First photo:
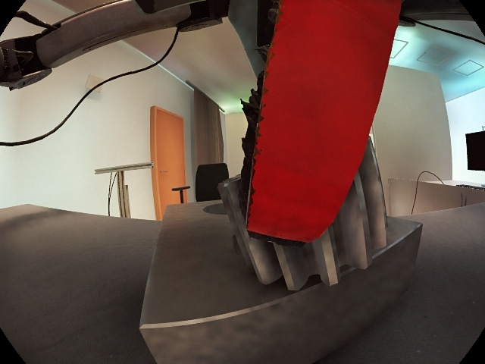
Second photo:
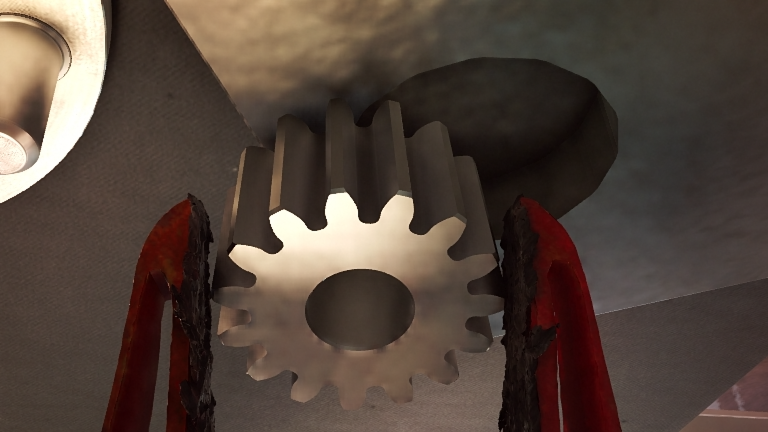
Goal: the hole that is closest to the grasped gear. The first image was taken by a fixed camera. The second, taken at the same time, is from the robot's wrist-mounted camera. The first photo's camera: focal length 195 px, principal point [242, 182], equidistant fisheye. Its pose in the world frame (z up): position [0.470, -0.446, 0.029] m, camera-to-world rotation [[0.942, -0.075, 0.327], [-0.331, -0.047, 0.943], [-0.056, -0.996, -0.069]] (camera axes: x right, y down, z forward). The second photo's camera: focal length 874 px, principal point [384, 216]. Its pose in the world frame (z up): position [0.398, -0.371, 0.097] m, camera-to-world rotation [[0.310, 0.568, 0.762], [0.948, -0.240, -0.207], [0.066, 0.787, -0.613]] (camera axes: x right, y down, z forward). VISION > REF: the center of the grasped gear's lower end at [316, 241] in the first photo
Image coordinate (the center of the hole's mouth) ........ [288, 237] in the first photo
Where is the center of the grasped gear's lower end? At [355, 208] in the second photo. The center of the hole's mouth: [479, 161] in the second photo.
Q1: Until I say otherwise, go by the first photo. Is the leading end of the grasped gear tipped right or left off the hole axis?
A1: right
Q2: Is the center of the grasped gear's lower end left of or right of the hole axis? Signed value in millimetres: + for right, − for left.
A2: 9.7
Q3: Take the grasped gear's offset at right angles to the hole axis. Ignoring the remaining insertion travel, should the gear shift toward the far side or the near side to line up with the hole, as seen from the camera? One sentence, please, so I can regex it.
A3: It should shift toward the far side.
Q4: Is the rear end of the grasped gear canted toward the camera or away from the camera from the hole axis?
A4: toward
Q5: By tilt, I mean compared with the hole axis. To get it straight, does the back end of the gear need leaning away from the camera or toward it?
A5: Away from the camera
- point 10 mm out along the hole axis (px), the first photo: [288, 213]
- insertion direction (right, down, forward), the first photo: [0.06, 1.00, 0.07]
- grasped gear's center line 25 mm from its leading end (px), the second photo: [360, 310]
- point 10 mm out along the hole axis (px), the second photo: [488, 208]
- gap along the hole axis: 6.1 mm
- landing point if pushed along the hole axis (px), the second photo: [354, 180]
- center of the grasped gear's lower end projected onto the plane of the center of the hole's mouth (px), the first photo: [315, 259]
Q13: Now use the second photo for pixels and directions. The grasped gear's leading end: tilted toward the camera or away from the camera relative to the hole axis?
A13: away
